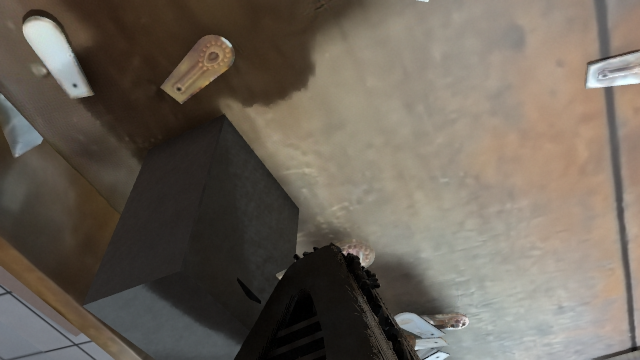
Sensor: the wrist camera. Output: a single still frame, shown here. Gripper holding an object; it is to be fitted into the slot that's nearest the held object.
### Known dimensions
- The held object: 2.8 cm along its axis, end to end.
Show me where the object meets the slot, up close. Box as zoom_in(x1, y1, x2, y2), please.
zoom_in(200, 140, 420, 360)
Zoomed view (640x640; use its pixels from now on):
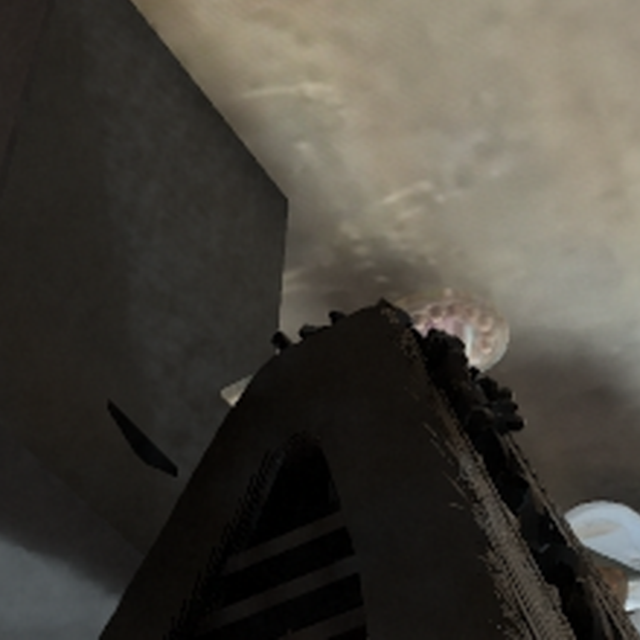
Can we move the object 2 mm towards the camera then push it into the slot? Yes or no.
No. Tilt the object's rear end 3° down in the image and 3° away from the camera, pivoting on its leading end. Then make that move, and push it straight in.
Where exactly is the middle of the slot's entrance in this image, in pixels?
[142, 446]
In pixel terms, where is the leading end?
[247, 416]
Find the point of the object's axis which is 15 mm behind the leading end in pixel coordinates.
[378, 363]
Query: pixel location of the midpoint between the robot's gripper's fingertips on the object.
[373, 367]
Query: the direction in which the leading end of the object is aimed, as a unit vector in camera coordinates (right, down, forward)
[-0.84, 0.40, 0.38]
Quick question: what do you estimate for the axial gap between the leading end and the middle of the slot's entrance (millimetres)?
11
